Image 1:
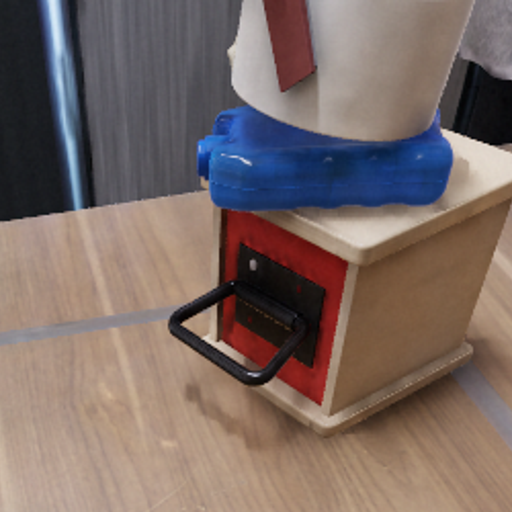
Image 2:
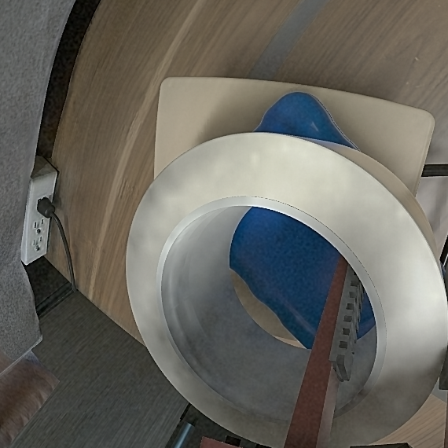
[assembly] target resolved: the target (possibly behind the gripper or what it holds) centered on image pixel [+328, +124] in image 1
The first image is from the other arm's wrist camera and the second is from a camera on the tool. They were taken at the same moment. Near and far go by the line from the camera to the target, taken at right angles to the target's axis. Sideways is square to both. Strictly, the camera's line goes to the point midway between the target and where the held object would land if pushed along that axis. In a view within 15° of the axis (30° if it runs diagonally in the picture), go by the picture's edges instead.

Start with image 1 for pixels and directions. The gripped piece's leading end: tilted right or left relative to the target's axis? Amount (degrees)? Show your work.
Leading end at (330, 97)
30 mm back along its center line: (349, 16)
If it were straight, that would be at (341, 16)
The difference has a component of 8.7 px right
At about 1.94 px/mm, that's 8.7 / 1.94 = 4.5 mm
Its rear end leans asin(4.5 / 30) = 9° that way, so its leading end points left
Answer: Left, 9°
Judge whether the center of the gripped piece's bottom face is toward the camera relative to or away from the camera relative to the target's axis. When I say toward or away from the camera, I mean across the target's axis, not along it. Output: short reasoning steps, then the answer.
Image 1: leading end at (330, 97), target at (328, 124)
Image 2: leading end at (305, 278), target at (317, 261)
Let g be the gap along the axis, d the offset away from image 1's camera, and s the offset to the right in image 1
s ≈ -1.4 mm
In image 1 it looks 10.5 mm out along the axis: 0.96 g + 0.27 d = 10.5
In image 2 it looks 9.0 mm out along the axis: 0.45 g + 0.74 d - 0.49 s = 9.0
Solving: g = 9.4 mm, d = 5.5 mm
Answer: Away
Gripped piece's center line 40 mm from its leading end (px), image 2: (267, 319)
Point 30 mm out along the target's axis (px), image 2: (302, 294)
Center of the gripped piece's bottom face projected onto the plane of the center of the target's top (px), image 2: (309, 269)
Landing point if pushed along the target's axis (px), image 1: (326, 120)
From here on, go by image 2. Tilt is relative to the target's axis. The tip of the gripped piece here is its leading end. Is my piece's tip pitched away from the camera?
Yes.
